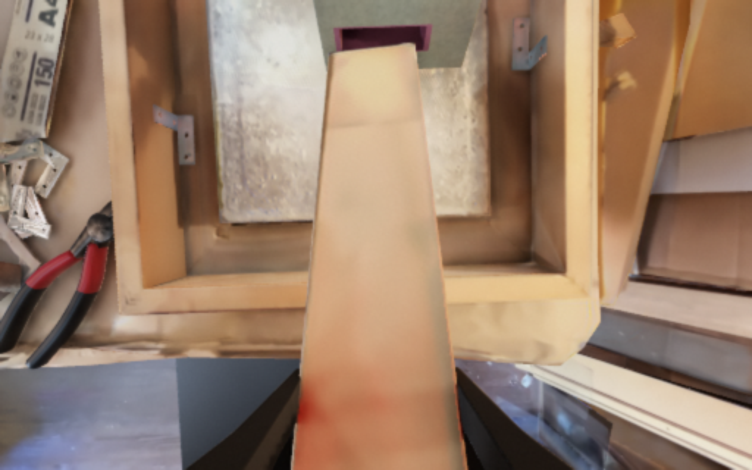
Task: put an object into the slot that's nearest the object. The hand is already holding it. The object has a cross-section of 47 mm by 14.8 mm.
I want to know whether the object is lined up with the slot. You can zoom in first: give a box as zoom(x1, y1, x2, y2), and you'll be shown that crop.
zoom(180, 0, 620, 440)
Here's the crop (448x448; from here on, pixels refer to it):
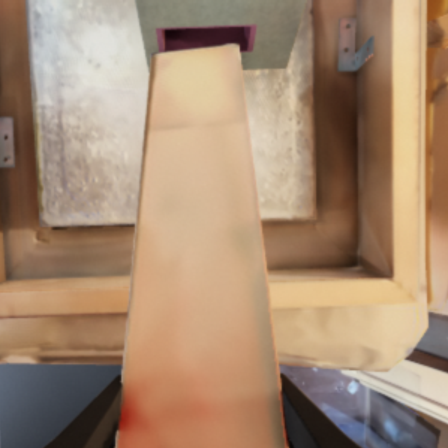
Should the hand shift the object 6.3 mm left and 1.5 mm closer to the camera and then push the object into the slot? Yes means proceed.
No. That move goes the wrong way. Tilt the object's back end 15 deg farther from the camera, pivoting on its leading end. Roll it 5 deg clockwise, as seen from its back end. Shift the object 6.3 mm right and 1.5 mm closer to the camera. Then slide it straight in.
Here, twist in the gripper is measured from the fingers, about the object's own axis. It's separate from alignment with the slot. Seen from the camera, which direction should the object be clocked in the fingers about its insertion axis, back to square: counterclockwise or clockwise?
clockwise
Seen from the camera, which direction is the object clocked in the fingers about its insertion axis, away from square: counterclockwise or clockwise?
counterclockwise
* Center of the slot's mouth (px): x=206, y=40
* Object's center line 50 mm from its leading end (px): x=198, y=120
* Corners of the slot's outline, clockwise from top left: x=161, y=29, x=251, y=26, x=247, y=50, x=164, y=53
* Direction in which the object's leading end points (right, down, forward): [-0.03, -0.84, 0.54]
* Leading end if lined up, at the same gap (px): x=207, y=57
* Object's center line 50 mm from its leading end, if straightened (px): x=199, y=139
